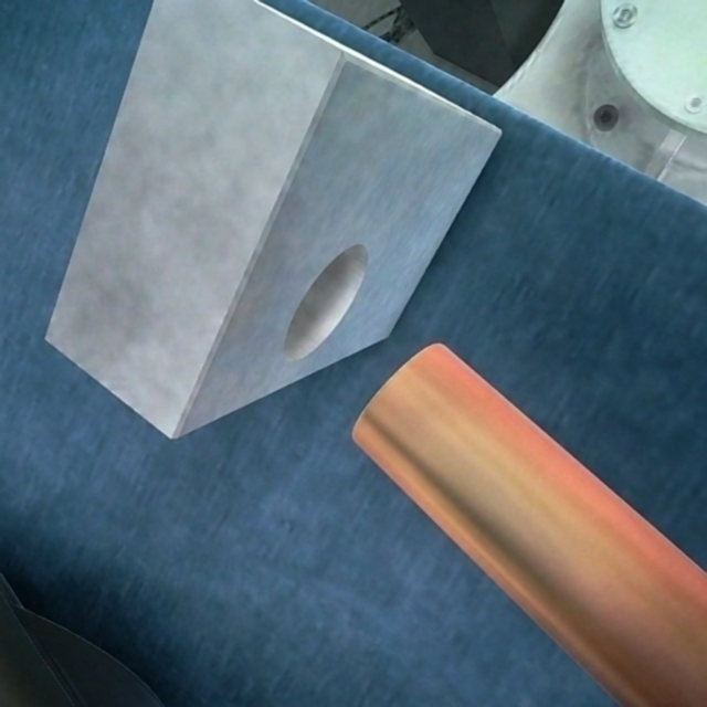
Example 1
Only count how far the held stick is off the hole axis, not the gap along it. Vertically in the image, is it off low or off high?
Low
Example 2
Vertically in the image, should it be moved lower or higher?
Higher
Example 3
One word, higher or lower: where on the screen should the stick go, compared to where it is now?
higher
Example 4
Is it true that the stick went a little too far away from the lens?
Yes
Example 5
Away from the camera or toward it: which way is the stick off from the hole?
away
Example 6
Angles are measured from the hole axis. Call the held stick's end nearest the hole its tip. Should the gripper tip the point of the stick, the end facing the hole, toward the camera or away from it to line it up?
Toward the camera
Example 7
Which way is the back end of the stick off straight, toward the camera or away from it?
Toward the camera, by 2.2°.
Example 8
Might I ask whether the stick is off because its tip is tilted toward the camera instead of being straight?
No
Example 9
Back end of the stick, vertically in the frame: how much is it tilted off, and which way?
8.2°, down
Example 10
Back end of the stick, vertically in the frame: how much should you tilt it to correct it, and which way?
8.2°, up
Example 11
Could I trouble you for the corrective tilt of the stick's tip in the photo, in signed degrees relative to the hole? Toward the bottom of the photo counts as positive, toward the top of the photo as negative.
+8.2°
